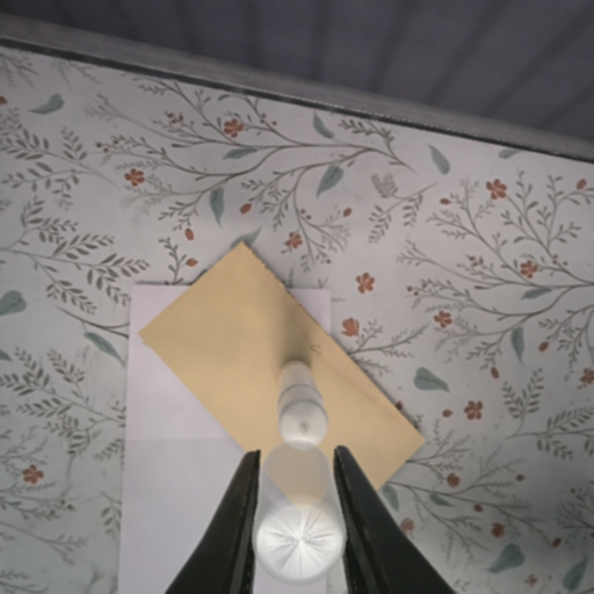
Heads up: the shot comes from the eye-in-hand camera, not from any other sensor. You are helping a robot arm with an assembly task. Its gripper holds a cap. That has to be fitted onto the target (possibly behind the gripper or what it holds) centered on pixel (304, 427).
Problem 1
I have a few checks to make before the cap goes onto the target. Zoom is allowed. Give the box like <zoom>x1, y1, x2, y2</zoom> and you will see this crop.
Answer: <zoom>190, 354, 430, 594</zoom>
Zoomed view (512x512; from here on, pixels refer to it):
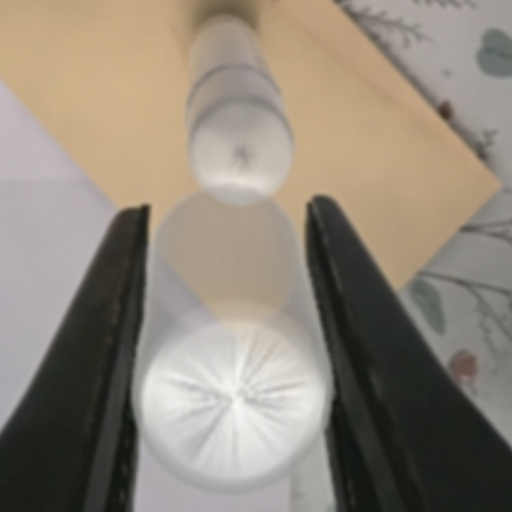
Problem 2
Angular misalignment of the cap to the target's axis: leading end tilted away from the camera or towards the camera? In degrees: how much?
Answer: towards, 3.2°
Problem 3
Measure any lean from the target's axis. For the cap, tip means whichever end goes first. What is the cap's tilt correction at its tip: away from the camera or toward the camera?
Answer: The tip needs 3.2° away from the camera.
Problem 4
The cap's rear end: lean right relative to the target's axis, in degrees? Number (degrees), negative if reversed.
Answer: -0.7
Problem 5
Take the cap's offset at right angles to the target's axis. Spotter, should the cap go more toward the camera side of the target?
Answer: Yes
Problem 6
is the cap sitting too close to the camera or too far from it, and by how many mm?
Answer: too far from the camera, 6.1 mm
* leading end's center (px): (225, 260)
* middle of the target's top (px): (242, 156)
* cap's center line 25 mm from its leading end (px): (233, 397)
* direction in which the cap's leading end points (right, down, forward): [-0.04, -0.01, 1.00]
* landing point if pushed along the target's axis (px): (220, 189)
